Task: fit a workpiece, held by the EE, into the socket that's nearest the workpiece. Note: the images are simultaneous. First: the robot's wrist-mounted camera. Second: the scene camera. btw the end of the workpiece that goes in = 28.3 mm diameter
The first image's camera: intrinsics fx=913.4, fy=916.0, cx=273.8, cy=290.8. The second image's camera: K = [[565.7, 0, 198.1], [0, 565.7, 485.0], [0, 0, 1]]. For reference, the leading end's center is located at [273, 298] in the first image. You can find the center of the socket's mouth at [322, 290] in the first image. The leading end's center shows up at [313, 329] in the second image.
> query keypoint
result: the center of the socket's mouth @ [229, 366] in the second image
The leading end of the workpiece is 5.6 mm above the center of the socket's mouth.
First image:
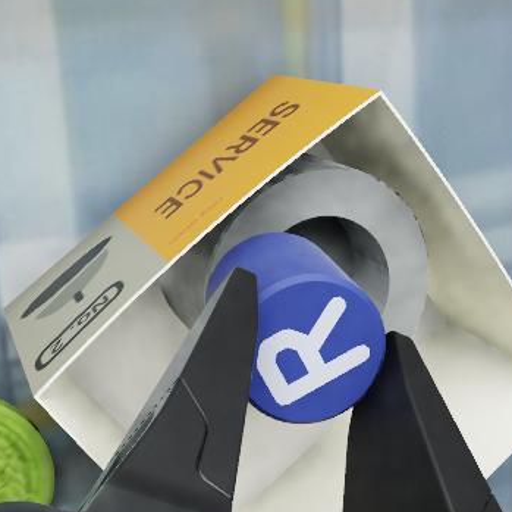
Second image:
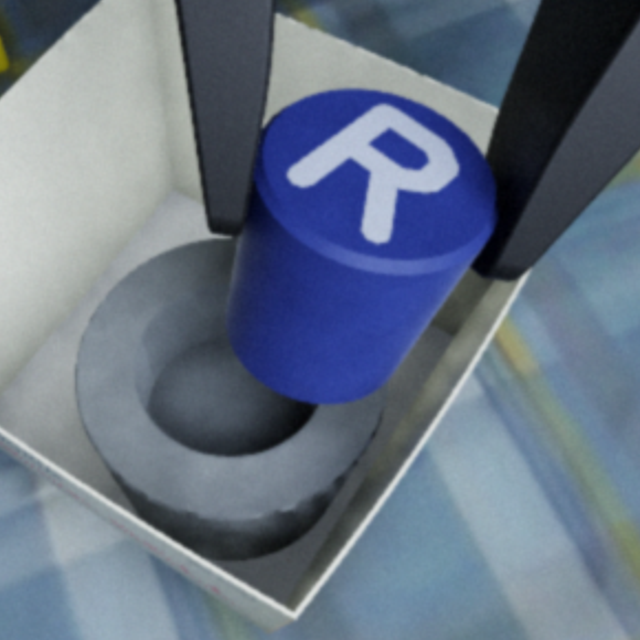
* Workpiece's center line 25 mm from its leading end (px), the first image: [303, 345]
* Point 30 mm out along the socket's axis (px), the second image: [228, 240]
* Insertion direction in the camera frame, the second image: [0.06, 0.28, 0.96]
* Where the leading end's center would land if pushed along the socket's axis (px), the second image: [308, 348]
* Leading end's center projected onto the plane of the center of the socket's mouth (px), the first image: [263, 291]
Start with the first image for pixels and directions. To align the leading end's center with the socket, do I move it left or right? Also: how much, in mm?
Right, 13.5 mm
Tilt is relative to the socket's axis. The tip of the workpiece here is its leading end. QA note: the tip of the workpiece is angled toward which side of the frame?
Right
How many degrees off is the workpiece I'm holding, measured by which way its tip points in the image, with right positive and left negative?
8.7°
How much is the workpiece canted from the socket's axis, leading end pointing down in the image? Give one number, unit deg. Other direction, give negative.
-2.7
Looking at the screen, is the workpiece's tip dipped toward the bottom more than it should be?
No
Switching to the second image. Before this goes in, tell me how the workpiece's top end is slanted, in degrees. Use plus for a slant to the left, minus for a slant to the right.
-6.6°
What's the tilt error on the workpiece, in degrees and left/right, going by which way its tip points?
6.6° left
